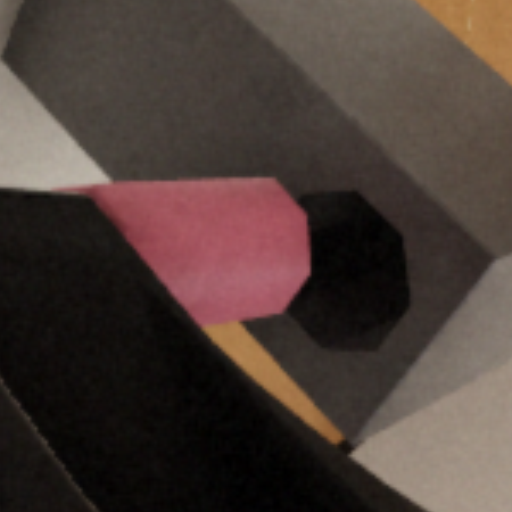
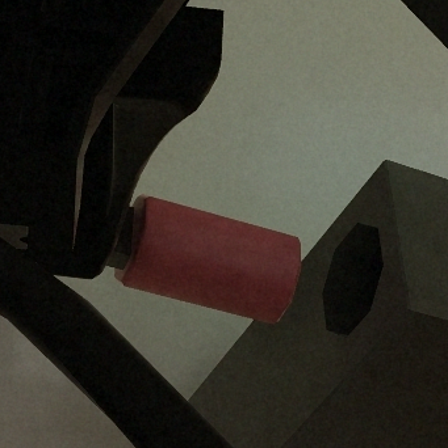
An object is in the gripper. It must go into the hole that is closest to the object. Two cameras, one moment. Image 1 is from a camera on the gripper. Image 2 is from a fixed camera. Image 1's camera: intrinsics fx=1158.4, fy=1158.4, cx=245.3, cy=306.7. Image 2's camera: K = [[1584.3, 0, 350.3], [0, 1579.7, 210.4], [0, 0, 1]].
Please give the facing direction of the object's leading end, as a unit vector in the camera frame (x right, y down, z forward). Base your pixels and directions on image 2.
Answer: [0.91, 0.26, 0.33]
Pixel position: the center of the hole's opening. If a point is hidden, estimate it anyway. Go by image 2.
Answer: (351, 279)
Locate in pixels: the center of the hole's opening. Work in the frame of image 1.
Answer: (338, 272)
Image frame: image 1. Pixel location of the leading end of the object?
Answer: (260, 245)
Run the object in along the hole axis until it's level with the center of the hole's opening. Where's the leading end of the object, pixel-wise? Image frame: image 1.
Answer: (311, 231)
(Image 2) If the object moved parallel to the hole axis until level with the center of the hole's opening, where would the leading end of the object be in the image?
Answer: (334, 293)
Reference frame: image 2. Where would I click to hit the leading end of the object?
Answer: (285, 279)
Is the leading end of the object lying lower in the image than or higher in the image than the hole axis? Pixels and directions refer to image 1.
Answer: Higher
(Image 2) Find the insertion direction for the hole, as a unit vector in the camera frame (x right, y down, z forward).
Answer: [0.86, 0.26, 0.44]
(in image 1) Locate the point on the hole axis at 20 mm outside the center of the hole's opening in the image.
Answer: (253, 301)
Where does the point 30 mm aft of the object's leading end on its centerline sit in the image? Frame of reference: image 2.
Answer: (150, 244)
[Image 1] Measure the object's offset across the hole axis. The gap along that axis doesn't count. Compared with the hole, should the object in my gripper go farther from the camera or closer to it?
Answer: It should go closer to the camera.
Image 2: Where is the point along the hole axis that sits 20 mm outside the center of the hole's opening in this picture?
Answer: (268, 256)
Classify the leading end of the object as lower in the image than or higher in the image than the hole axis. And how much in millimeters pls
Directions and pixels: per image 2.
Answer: Lower, 4 mm
